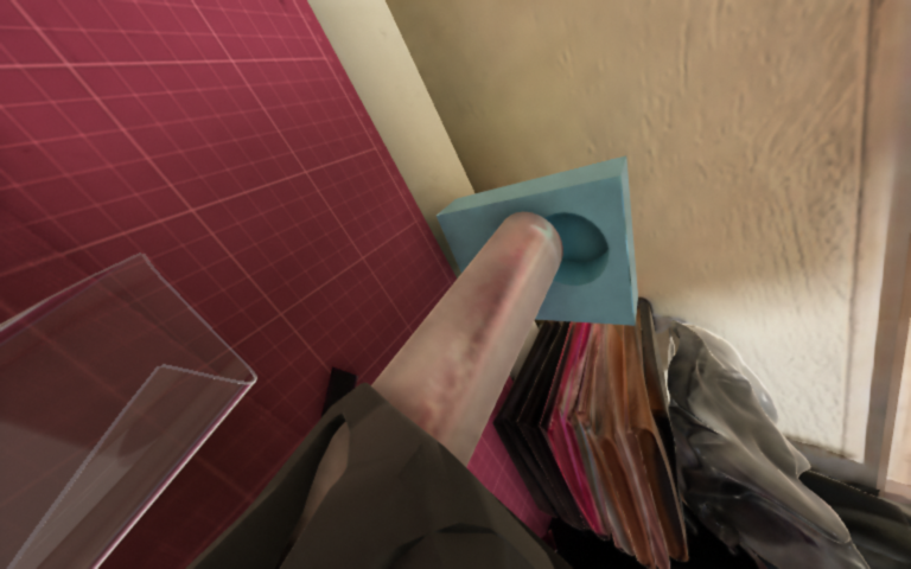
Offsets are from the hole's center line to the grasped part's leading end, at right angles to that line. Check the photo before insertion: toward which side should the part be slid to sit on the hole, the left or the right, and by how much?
The right, 20 mm
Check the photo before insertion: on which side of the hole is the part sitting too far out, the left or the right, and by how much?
The left, 20 mm
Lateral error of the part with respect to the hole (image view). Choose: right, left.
Left
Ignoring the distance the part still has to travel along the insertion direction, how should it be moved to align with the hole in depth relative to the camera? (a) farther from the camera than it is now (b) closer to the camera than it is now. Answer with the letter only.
b
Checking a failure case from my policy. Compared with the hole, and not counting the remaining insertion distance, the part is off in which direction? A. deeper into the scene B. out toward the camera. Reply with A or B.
A
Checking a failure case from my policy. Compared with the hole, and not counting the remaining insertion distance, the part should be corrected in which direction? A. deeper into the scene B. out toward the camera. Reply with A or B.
B
